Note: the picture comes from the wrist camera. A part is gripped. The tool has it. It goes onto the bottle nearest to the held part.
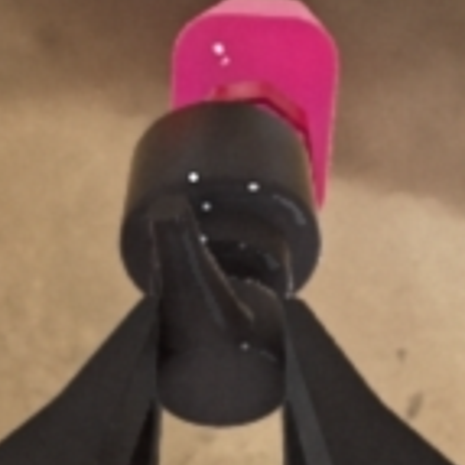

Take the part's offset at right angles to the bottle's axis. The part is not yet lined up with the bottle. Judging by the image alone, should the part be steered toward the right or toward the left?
Toward the right
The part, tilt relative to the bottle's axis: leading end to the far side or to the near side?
near side
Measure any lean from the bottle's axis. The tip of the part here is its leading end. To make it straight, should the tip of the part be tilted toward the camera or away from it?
The tip should be tilted 20° away from the camera.
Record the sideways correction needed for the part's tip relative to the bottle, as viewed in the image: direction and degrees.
Right, 8°
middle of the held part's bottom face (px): (220, 176)
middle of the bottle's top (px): (245, 164)
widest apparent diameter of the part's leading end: 181 px
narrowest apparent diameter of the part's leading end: 142 px
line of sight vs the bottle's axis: 16°
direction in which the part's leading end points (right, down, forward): [-0.02, -0.60, 0.80]
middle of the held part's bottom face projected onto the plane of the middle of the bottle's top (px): (223, 163)
